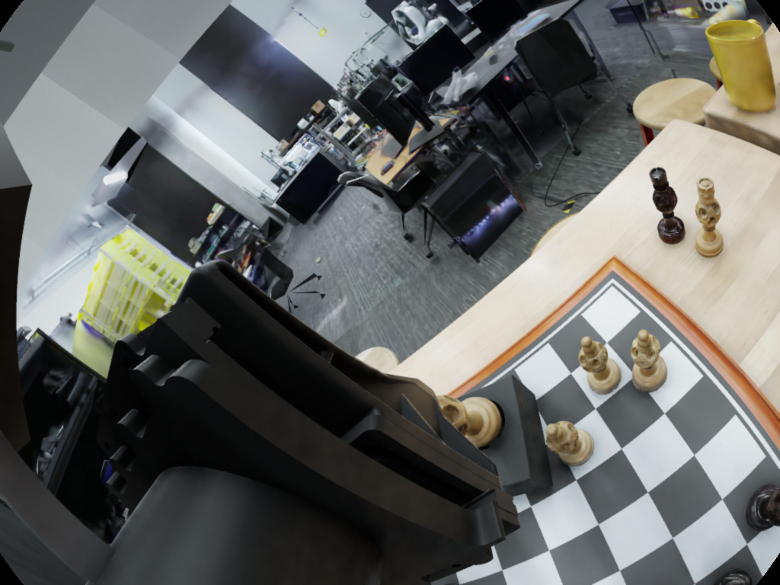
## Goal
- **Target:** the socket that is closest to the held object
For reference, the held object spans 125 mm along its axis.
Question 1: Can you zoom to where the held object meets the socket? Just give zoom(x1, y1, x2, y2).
zoom(430, 350, 560, 480)
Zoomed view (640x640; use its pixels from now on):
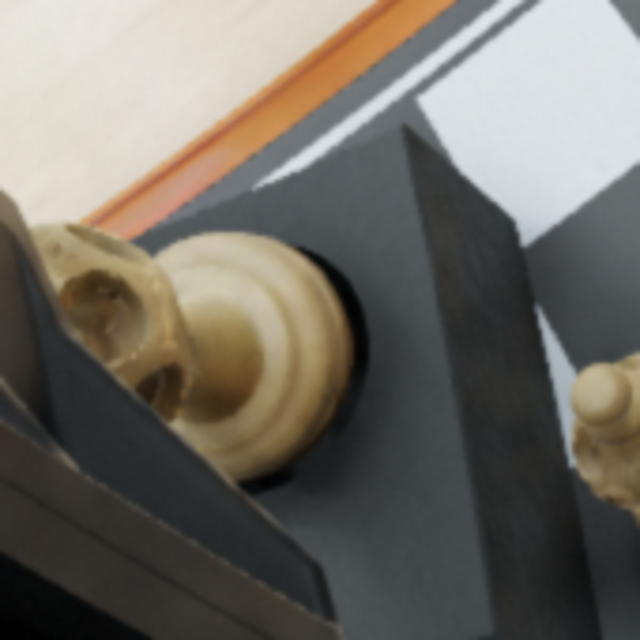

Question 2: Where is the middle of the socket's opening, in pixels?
(245, 369)

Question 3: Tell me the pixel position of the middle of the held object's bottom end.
(236, 358)

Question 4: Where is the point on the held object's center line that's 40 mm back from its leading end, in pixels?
(105, 354)

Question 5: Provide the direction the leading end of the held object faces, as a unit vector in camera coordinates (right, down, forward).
[0.63, 0.35, 0.70]

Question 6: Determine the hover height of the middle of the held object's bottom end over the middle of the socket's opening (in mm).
7.6 mm

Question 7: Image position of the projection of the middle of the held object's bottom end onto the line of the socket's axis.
(219, 356)

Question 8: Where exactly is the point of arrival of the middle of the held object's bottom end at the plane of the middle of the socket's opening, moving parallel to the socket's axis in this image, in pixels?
(261, 371)

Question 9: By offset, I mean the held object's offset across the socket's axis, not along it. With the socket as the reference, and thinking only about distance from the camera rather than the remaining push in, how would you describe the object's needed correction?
Further from the camera

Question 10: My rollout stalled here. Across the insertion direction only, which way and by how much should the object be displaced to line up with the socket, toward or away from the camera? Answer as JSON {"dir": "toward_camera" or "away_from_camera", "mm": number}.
{"dir": "away_from_camera", "mm": 2.7}

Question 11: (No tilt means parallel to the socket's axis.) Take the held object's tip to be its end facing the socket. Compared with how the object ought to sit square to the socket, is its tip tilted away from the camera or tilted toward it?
Away from the camera

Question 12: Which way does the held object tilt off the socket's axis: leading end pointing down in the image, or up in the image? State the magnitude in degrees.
Up, 10°
